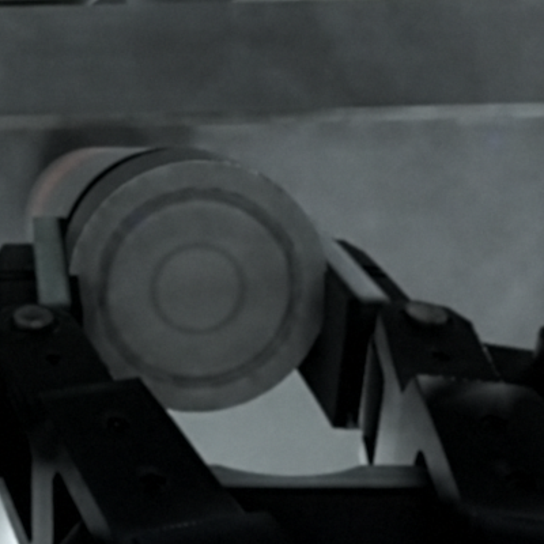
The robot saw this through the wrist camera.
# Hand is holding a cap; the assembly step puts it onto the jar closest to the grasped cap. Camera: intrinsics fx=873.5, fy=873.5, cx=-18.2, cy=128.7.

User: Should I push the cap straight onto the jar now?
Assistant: Not yet. Swing the cap's rear end 2 degrees right and 8 degrees up in the image, pivoting on its leading end. Then guide it straight on.
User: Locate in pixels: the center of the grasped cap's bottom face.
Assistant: (181, 266)
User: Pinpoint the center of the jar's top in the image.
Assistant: (170, 260)
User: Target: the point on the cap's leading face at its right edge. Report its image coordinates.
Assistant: (301, 267)
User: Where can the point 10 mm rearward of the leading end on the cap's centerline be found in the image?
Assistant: (193, 283)
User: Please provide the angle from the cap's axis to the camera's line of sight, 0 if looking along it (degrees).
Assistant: 20 degrees
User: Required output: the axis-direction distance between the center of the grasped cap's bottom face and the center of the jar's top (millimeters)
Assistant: 9 mm
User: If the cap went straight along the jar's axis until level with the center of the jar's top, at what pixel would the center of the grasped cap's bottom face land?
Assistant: (169, 259)
